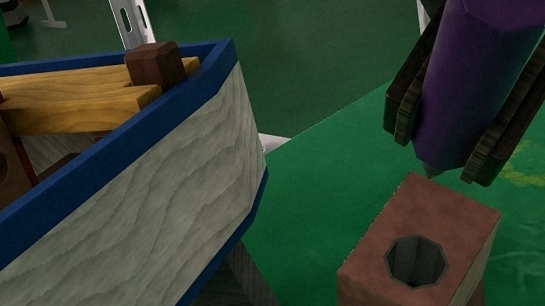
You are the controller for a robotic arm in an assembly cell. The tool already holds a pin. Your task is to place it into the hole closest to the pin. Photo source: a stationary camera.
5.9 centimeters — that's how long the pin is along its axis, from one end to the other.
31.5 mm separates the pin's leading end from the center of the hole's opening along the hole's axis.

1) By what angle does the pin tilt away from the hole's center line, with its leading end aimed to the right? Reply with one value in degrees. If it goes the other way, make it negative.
-5
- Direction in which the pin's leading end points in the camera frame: [0.01, 0.34, 0.94]
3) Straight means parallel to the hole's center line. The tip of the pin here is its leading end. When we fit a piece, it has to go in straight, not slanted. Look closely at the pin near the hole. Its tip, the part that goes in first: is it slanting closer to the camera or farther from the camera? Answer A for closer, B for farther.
B
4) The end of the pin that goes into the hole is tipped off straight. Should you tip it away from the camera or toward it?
toward
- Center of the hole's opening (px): [415, 261]
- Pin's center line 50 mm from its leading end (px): [489, 30]
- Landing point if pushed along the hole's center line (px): [415, 263]
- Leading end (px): [429, 175]
